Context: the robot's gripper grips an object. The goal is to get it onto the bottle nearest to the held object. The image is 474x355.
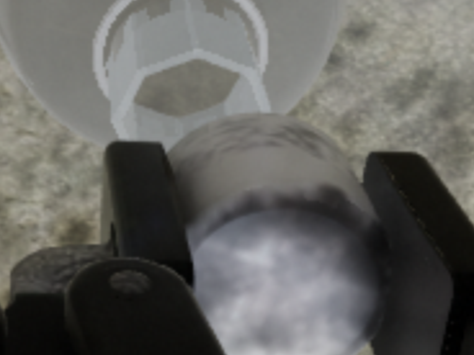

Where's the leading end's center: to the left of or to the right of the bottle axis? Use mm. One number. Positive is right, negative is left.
5.2
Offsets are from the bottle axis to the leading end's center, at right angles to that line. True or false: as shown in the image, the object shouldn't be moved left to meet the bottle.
False
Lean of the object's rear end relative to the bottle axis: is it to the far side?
no
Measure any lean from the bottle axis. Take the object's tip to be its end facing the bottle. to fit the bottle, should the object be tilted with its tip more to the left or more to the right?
right
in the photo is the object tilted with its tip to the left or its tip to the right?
left
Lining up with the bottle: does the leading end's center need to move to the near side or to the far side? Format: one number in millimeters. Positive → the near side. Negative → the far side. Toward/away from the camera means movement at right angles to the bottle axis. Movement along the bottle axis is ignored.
5.1
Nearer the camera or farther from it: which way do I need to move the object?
Nearer the camera.
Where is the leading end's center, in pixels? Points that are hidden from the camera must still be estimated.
(250, 210)
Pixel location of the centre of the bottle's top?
(192, 121)
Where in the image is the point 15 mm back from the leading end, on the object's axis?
(268, 265)
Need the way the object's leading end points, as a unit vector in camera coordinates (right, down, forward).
[0.06, -0.43, 0.90]
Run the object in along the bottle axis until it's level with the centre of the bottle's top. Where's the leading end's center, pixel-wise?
(234, 143)
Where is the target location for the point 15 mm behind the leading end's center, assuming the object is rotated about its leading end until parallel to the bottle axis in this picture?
(265, 275)
